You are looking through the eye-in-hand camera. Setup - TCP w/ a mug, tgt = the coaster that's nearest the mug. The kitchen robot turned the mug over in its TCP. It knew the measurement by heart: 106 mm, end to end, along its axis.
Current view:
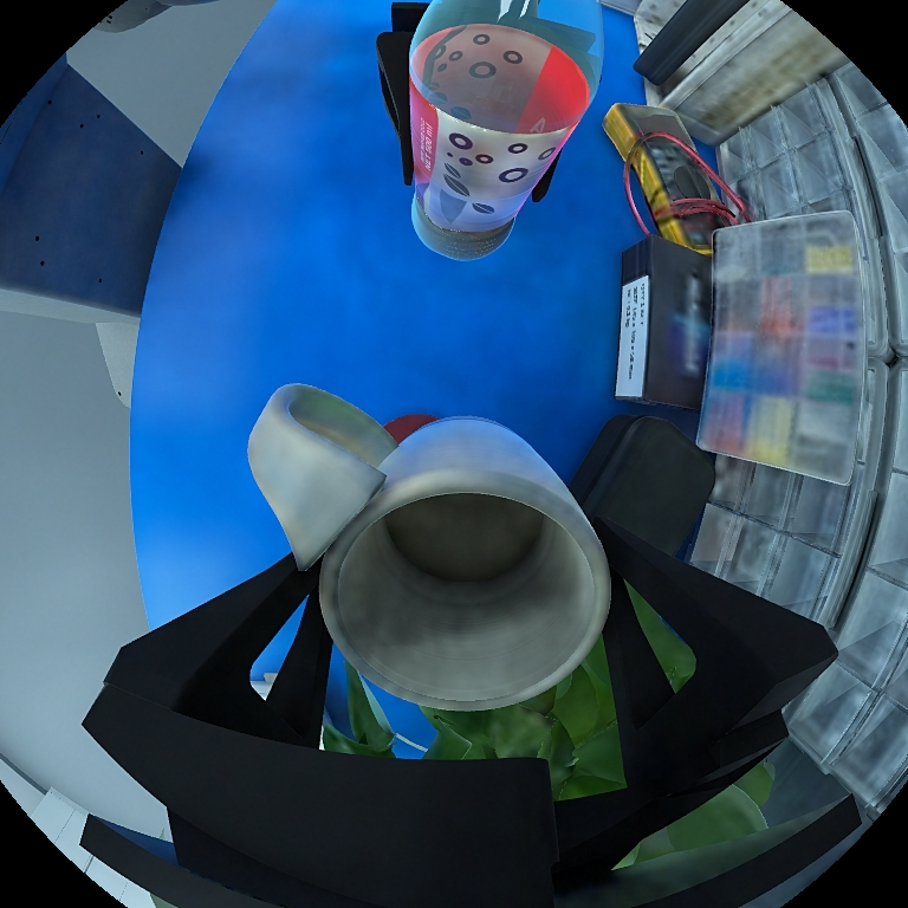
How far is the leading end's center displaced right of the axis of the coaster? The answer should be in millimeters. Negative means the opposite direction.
21.4

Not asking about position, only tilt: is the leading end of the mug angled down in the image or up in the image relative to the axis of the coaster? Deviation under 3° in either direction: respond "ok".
ok

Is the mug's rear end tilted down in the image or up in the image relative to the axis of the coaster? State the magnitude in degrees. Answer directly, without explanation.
down, 1°

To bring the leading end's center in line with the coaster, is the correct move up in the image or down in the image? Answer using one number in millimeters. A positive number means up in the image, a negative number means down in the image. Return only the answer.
-9.8

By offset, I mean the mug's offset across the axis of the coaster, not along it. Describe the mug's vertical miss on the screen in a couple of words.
Too far up

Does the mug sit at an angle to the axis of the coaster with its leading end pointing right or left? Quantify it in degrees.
right, 6°

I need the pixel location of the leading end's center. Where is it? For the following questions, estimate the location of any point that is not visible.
[464, 498]

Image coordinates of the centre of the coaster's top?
[418, 469]

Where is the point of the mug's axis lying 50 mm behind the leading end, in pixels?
[466, 538]

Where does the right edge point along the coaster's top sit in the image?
[473, 468]

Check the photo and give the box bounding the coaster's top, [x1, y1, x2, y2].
[363, 414, 472, 521]

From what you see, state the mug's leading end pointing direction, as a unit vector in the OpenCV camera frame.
[0.00, -0.18, 0.98]

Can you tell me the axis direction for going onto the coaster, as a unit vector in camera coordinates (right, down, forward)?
[-0.10, -0.16, 0.98]

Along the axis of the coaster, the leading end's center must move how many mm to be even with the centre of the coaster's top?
Hard to tell from nearly end-on: probably 105 to 137 mm. A side view would help.

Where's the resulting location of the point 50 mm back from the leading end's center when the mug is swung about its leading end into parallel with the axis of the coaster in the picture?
[481, 535]

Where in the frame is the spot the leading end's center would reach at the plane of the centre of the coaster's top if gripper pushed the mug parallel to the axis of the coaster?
[444, 457]
